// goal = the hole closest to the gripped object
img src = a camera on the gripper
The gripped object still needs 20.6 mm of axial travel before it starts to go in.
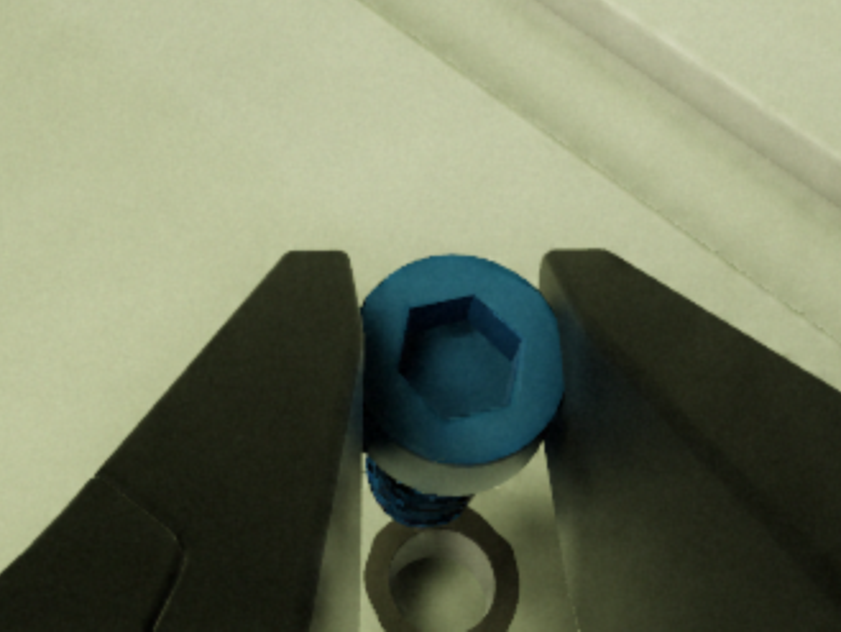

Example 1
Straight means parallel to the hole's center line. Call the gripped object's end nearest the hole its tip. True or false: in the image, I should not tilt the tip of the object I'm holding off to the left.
True

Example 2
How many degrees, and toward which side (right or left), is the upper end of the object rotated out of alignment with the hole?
2° to the right

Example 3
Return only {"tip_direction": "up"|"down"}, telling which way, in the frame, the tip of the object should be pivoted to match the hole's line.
{"tip_direction": "down"}

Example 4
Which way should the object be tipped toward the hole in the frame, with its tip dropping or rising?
dropping

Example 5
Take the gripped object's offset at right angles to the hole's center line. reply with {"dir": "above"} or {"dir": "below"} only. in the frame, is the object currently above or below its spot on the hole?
{"dir": "above"}

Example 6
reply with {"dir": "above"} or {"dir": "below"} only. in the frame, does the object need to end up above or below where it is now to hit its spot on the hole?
{"dir": "below"}

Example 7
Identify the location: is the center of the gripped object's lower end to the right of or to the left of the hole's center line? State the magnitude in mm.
2.5 mm left
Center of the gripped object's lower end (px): (421, 470)
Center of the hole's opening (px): (442, 580)
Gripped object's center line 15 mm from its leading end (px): (439, 415)
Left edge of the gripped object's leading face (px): (364, 470)
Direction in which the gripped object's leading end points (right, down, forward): [0.01, 0.47, 0.88]
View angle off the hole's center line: 14 degrees
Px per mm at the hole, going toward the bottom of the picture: 12.4
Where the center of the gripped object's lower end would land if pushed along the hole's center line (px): (410, 544)
